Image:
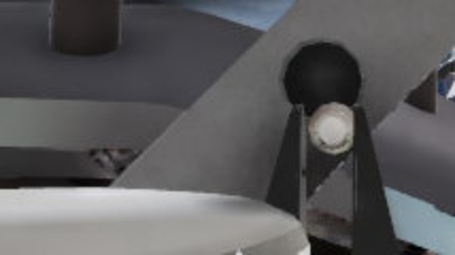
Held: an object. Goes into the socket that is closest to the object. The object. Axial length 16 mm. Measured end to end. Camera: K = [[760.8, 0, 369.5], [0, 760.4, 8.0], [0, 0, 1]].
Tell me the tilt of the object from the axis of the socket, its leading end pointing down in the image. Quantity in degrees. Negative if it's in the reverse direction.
+0.5
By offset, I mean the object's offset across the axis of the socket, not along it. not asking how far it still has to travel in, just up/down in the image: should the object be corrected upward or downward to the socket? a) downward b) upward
b
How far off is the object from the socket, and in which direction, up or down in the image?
7 mm down
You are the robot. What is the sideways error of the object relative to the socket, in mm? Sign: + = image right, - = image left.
+2 mm
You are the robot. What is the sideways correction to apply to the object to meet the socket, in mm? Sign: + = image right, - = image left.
-2 mm
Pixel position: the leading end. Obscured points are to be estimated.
[334, 127]
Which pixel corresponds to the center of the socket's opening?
[321, 79]
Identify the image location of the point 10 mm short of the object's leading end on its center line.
[333, 129]
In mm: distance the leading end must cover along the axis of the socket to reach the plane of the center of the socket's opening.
Can't tell exactly from nearly end-on: probably 0 to 10 mm. A side view would help.
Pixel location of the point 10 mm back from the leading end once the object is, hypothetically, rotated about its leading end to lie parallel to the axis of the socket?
[333, 130]
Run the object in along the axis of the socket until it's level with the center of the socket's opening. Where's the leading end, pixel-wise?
[334, 127]
